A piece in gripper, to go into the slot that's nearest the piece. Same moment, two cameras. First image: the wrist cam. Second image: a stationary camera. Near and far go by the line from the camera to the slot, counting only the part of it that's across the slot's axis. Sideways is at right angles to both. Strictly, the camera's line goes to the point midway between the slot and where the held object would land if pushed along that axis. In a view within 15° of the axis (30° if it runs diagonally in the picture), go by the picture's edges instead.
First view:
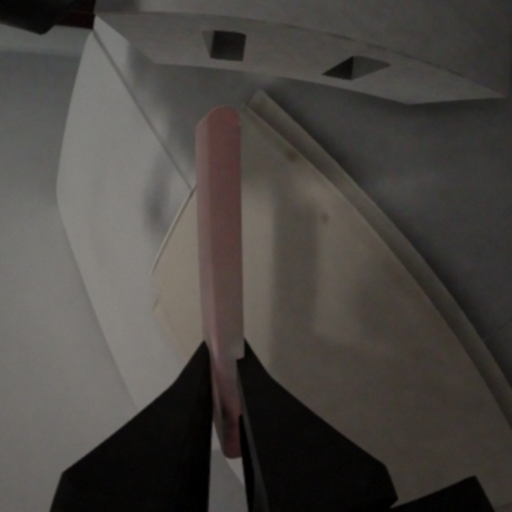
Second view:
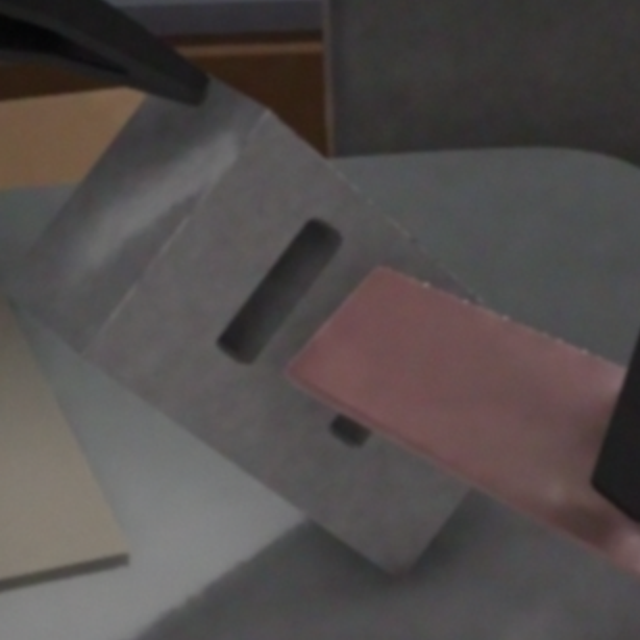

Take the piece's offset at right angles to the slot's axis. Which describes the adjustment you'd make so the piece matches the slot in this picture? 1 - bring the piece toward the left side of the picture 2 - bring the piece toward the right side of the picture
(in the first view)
2

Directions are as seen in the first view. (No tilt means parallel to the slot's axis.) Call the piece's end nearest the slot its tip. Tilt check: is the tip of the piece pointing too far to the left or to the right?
left

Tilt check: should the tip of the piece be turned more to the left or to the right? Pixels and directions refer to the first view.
right

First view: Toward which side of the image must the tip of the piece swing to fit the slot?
Right

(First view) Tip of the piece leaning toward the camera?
No

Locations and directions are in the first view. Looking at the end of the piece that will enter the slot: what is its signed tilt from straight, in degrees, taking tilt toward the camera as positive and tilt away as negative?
-8°

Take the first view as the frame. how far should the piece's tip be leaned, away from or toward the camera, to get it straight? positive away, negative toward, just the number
-8°
